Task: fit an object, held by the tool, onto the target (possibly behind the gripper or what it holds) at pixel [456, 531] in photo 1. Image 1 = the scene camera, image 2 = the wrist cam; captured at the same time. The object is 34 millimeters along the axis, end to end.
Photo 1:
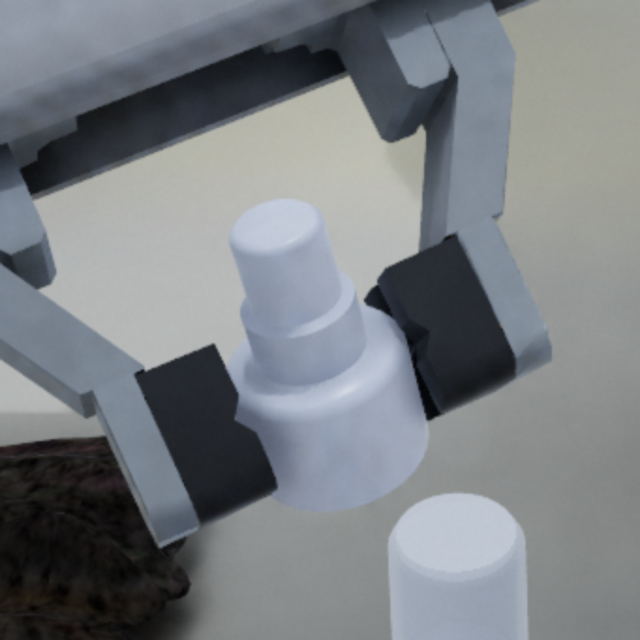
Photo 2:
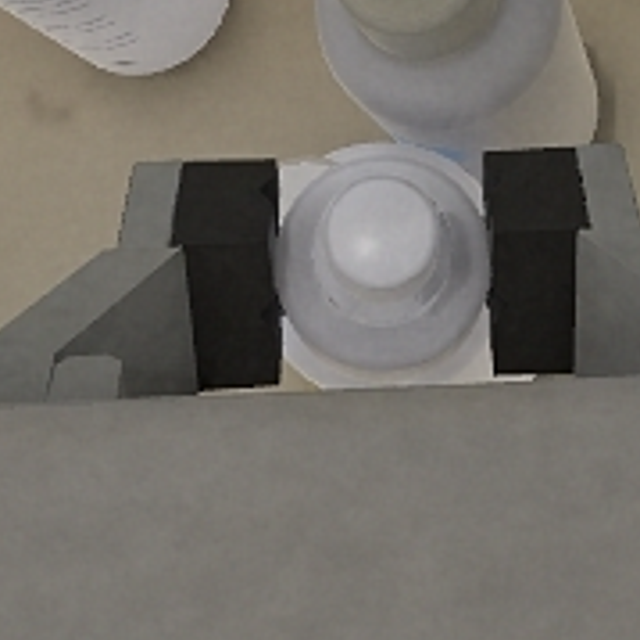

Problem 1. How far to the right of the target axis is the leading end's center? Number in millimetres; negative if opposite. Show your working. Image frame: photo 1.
Leading end at (341, 447), target at (456, 531)
Gap along the axis ≈ 12.3 mm
Pushed straight on, it lands at (348, 524)
Its miss has a component of 107.4 px to the left
Scale that way ≈ 7.9 px/mm
Offset = 107.4 / 7.9 = 13.6 mm
Final answer: -13.6
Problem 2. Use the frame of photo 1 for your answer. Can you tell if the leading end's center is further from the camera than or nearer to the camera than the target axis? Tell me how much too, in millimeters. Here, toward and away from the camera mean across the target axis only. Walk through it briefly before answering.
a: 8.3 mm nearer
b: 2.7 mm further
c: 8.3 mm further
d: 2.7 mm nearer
Photo 1: leading end at (341, 447), target at (456, 531)
Photo 2: leading end at (384, 279), target at (303, 228)
Let g be the gap along the axis, d the offset away from photo 1's camera, and s the offset to the right in photo 1
s ≈ -13.6 mm
In photo 1 it looks 10.7 mm out along the axis: 0.76 g + 0.65 d + 0.03 s = 10.7
In photo 2 it looks 0.8 mm across the axis (down is positive): 0.99 d + 0.14 s = 0.8
Solving: g = 12.3 mm, d = 2.7 mm
Final answer: b
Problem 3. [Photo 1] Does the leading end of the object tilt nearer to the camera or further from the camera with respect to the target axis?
further
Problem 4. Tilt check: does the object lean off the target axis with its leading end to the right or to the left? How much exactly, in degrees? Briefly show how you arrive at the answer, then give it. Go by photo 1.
Leading end at (341, 447)
30 mm back along its center line: (282, 251)
If it were straight, that would be at (322, 232)
The difference has a component of 40.0 px to the left
At about 9.04 px/mm, that's 40.0 / 9.04 = 4.4 mm
Its tail end leans asin(4.4 / 30) = 8° that way, so its leading end points to the right
Final answer: right, 8°
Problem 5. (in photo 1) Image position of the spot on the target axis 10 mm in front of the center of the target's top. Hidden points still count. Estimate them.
(453, 468)
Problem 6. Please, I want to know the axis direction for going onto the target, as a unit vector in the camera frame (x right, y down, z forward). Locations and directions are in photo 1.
[0.03, 0.83, 0.55]
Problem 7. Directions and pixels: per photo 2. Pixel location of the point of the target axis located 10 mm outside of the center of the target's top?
(282, 217)
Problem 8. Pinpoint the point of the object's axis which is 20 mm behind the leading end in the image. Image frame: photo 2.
(382, 253)
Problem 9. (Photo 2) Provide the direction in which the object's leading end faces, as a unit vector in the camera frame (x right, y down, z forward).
[-0.04, 0.27, 0.96]
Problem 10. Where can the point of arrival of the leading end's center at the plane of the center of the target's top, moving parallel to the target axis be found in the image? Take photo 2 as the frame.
(403, 289)
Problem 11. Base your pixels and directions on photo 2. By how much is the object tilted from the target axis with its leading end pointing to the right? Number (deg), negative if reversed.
-10
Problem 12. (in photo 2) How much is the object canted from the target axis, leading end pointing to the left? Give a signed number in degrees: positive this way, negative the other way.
10
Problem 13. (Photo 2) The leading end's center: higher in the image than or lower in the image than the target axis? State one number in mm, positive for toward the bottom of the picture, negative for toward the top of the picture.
7.1
